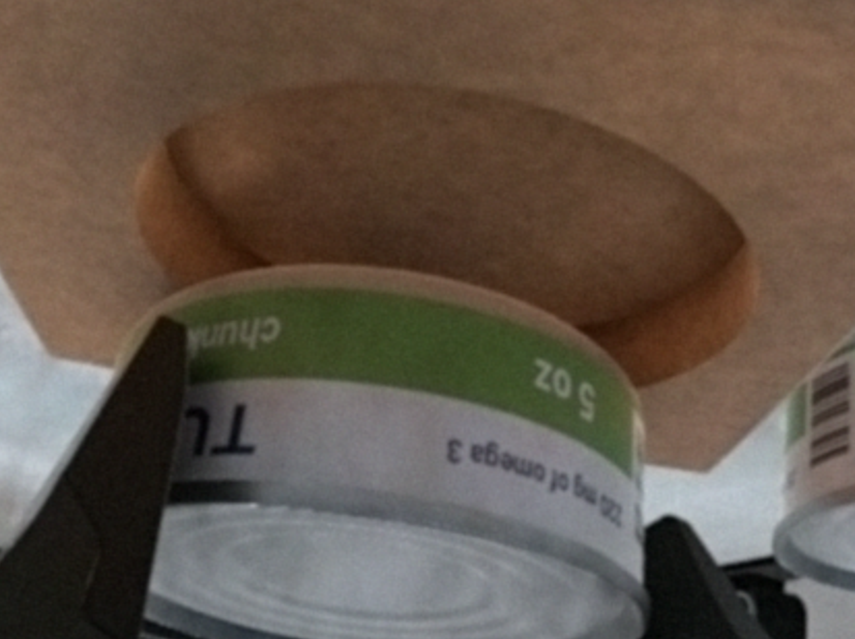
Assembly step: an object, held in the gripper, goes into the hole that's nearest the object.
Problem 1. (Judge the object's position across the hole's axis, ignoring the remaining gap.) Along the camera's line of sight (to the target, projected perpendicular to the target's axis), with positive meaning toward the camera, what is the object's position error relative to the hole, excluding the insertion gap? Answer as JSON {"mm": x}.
{"mm": -31.4}
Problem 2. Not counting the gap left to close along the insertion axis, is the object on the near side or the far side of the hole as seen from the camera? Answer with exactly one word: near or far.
far
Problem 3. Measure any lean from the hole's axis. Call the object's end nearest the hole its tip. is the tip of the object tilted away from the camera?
yes
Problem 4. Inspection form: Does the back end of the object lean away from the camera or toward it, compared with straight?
The back end leans 5° toward the camera.
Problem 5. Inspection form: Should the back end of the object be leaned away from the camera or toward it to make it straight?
The back end should be leaned 5° away from the camera.
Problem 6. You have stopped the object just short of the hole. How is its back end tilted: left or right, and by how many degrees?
Right, 3°
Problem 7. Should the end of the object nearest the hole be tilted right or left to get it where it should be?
right
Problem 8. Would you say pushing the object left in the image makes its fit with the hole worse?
Yes
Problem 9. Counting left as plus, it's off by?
5.5 mm
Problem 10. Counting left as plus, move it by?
-5.5 mm
